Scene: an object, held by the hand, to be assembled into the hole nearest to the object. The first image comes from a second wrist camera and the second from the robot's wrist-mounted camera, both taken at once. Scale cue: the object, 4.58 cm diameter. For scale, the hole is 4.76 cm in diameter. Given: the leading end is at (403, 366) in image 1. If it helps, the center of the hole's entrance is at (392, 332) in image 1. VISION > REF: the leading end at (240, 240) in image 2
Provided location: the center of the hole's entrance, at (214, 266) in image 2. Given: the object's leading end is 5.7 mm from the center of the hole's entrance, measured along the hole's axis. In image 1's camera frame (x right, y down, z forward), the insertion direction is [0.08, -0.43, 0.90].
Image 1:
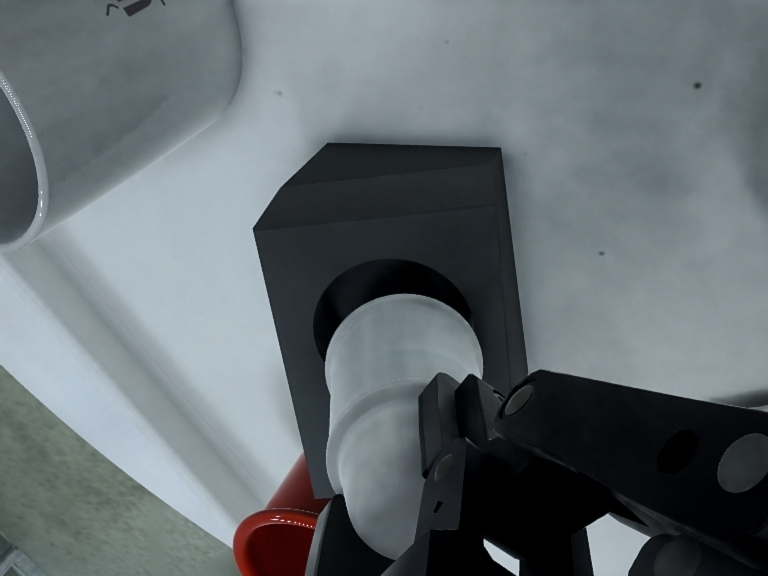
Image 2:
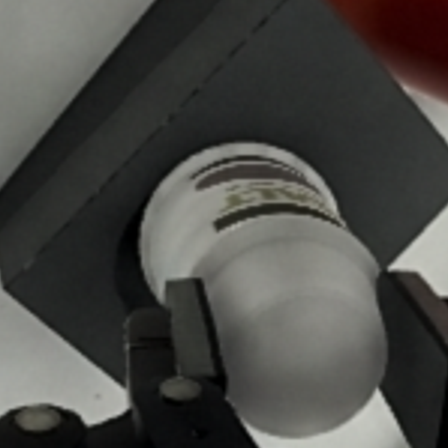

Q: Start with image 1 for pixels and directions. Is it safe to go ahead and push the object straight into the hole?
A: Not yet. Swing the object's tail end 5° left and 7° away from the camera, pivoting on its leading end. Shift the object 4.5 mm left and 7.6 mm towards the camera. Then slide it straight in.
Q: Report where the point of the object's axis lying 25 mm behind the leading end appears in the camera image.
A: (407, 408)
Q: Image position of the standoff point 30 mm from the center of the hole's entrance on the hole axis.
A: (384, 389)
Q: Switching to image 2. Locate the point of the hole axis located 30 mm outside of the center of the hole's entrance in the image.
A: (255, 314)
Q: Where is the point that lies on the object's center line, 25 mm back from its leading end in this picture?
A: (260, 278)
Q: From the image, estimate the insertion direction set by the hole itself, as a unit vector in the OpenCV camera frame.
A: [-0.17, -0.31, 0.93]
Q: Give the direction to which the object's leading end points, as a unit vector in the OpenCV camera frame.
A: [-0.02, -0.31, 0.95]
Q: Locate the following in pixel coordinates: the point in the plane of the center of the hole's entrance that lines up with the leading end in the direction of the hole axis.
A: (233, 233)
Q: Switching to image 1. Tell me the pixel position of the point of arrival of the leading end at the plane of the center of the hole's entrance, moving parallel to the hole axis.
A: (405, 356)
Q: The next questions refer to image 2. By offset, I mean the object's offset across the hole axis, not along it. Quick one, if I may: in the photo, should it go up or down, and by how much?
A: Down, 7.8 mm
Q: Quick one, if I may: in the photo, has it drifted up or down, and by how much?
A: Up, 7.8 mm
